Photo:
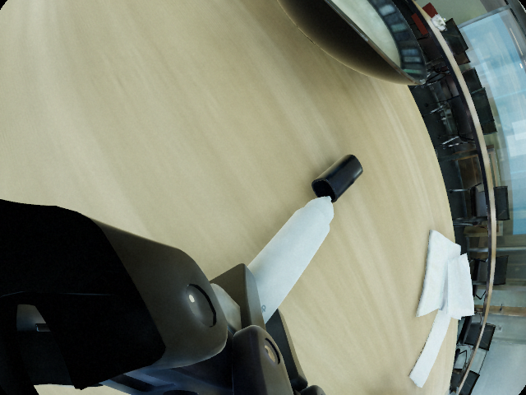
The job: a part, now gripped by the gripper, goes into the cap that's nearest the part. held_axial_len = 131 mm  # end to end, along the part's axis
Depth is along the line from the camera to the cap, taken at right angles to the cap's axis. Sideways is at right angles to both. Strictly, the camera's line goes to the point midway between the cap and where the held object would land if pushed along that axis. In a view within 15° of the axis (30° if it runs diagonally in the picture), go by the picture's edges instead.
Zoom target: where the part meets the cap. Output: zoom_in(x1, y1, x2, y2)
zoom_in(270, 140, 370, 240)
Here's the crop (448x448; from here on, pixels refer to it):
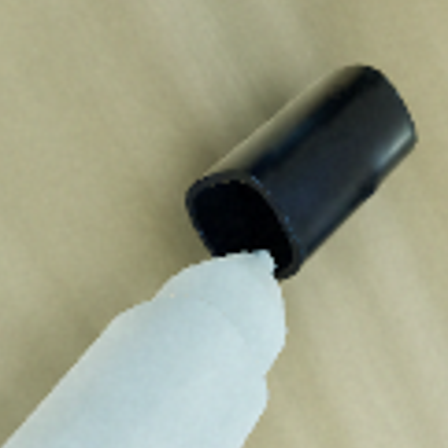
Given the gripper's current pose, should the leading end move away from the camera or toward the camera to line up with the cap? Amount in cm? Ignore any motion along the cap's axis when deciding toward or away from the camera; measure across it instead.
Away, 0.4 cm
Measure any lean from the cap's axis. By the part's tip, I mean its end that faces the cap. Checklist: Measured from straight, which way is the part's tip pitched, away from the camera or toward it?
The tip is pitched 14° away from the camera.
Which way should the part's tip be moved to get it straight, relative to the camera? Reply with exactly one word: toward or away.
toward
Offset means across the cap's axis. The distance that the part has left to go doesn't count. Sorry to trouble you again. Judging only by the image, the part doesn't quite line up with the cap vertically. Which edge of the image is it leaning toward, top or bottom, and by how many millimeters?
Bottom, 5 mm
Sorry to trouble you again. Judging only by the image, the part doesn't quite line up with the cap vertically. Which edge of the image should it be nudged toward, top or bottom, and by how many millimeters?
Top, 5 mm
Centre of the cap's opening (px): (241, 230)
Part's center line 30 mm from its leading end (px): (167, 391)
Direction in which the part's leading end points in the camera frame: [0.57, -0.49, 0.66]
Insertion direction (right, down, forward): [0.72, -0.53, 0.44]
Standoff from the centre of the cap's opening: 0.4 cm
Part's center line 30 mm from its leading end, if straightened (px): (116, 395)
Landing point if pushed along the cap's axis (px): (279, 244)
